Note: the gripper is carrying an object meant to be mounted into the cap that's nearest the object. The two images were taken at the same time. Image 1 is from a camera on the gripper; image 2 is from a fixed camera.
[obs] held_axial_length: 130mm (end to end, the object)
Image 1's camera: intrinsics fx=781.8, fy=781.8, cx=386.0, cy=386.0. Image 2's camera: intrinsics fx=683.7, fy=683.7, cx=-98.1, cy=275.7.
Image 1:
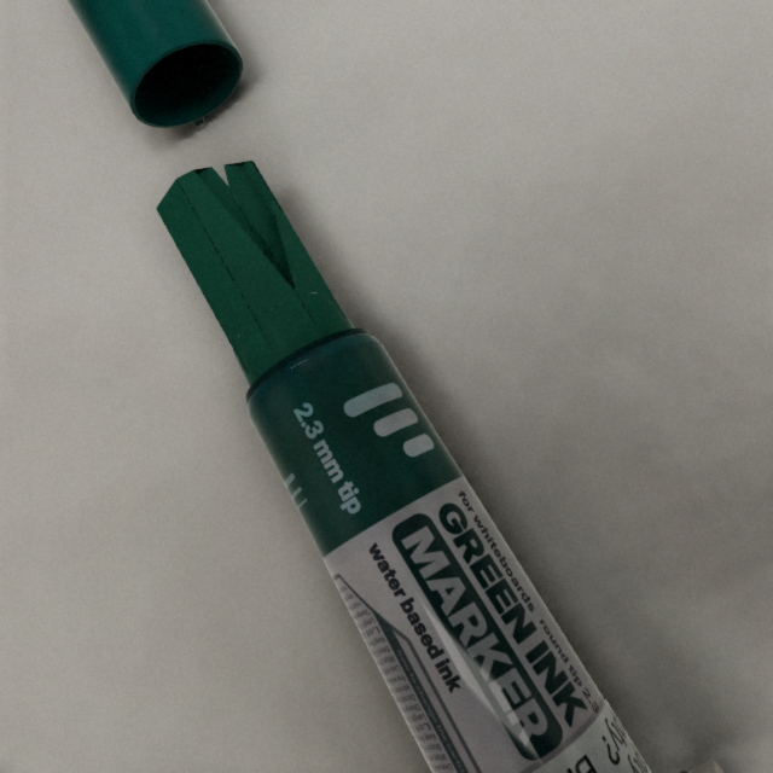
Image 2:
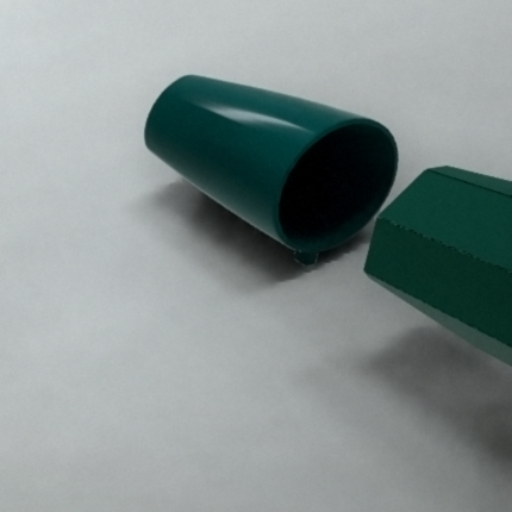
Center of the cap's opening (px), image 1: (187, 86)
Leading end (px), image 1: (209, 194)
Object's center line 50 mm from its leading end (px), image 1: (389, 509)
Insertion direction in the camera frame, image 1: [-0.51, -0.85, 0.14]
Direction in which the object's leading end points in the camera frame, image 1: [-0.50, -0.84, 0.19]
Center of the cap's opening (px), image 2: (335, 189)
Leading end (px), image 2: (431, 233)
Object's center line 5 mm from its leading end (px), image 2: (477, 252)
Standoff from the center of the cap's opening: 18 mm
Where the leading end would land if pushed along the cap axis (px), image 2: (304, 175)
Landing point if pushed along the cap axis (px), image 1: (149, 93)
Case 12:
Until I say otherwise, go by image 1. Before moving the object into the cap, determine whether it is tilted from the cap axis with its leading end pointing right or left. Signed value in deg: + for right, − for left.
1
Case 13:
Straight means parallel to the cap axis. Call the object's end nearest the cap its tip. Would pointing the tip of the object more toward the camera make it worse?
No
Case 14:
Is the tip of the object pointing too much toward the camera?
No
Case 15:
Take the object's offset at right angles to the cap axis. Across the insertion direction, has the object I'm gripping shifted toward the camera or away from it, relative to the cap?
It has shifted toward the camera.
